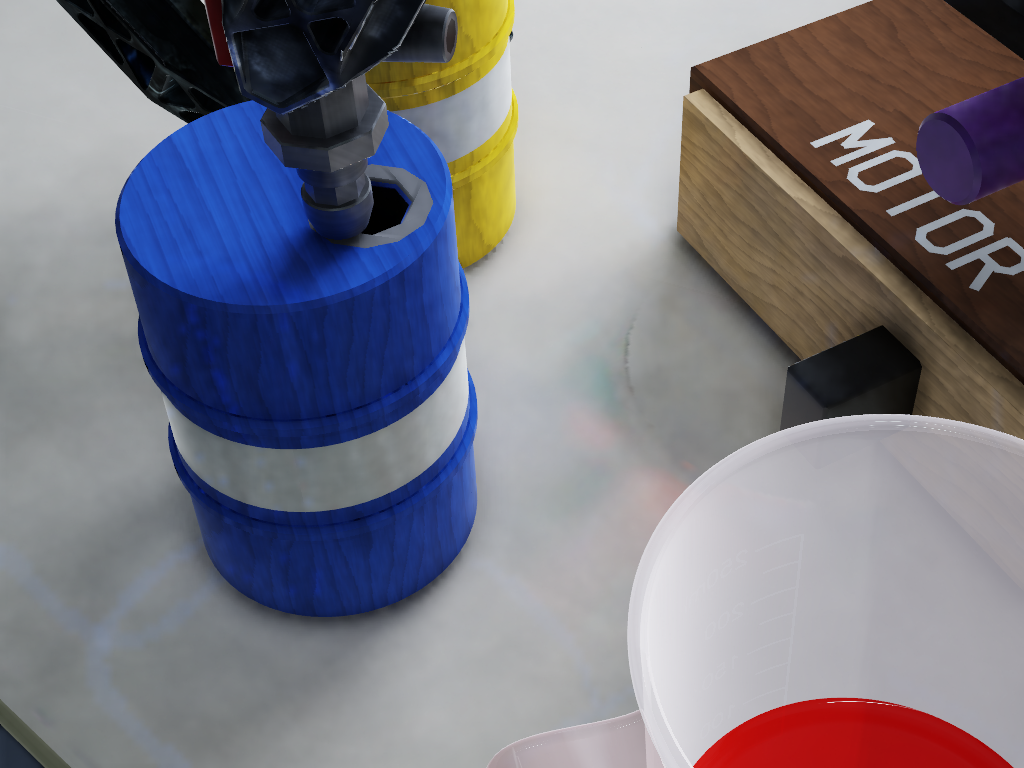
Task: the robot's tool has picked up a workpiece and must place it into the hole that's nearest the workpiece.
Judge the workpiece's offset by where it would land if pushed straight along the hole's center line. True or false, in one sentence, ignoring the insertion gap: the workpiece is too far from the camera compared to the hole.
False, it is not too far from the camera.
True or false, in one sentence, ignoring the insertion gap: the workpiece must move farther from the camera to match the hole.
True, it must move farther from the camera.
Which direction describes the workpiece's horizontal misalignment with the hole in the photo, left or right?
Left
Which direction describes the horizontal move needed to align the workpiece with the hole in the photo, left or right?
Right
